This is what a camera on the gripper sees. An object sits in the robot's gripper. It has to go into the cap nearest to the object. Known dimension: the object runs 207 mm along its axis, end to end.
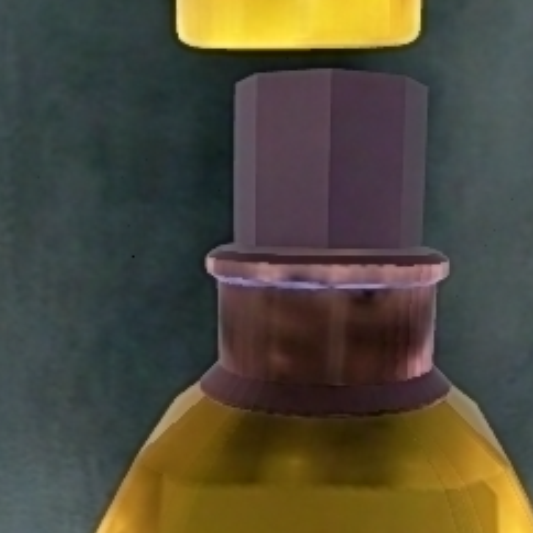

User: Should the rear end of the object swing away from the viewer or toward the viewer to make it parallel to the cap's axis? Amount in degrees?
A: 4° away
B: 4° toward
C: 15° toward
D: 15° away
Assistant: D

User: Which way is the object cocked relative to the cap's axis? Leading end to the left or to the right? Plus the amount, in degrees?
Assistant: 1° right

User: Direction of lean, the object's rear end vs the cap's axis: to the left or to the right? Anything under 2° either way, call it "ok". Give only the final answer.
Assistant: ok

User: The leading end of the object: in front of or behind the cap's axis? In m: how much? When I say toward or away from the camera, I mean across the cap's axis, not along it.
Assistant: Hard to tell from this view: somewhere between 0.0020 m in front and 0.0120 m behind. A closer look or another angle would help.

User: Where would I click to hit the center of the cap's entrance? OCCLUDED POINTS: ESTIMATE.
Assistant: (298, 39)

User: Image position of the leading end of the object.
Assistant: (331, 81)

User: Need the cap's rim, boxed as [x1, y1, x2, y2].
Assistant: [194, 31, 402, 48]

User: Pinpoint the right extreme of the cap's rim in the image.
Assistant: (403, 41)

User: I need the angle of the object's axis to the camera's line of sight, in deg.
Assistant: 83

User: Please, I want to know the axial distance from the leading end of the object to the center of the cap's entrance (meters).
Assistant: 0.0058

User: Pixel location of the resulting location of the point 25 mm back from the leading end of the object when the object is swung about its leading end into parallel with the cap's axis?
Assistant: (329, 254)

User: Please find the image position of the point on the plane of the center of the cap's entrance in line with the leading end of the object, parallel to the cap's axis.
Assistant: (332, 38)
